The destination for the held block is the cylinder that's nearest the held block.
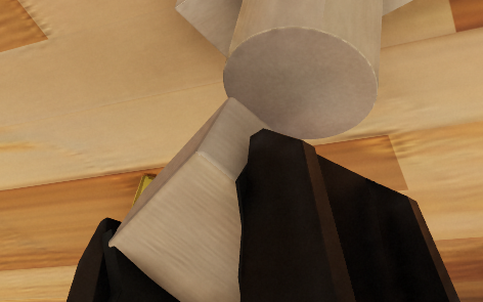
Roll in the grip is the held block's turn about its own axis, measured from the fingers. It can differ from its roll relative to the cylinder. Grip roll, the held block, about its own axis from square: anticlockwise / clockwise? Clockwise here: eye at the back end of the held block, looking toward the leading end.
Anticlockwise

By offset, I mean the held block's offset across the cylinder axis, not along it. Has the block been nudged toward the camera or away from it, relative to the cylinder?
Away from it

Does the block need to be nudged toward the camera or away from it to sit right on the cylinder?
Toward it

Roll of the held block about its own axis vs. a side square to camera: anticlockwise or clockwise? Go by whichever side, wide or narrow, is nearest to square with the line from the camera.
Clockwise

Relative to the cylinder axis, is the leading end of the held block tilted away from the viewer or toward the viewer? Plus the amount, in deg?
Away, 11.0°

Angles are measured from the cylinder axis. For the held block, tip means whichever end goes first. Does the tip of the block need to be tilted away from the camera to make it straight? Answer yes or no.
no
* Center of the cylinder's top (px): (298, 89)
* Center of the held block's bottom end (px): (255, 203)
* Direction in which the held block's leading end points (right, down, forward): [0.35, -0.58, 0.73]
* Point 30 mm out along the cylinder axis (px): (276, 220)
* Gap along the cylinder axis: 25.8 mm
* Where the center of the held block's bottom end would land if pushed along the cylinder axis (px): (276, 94)
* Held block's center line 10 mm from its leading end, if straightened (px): (245, 254)
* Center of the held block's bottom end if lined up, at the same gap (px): (279, 199)
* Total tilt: 15.4°
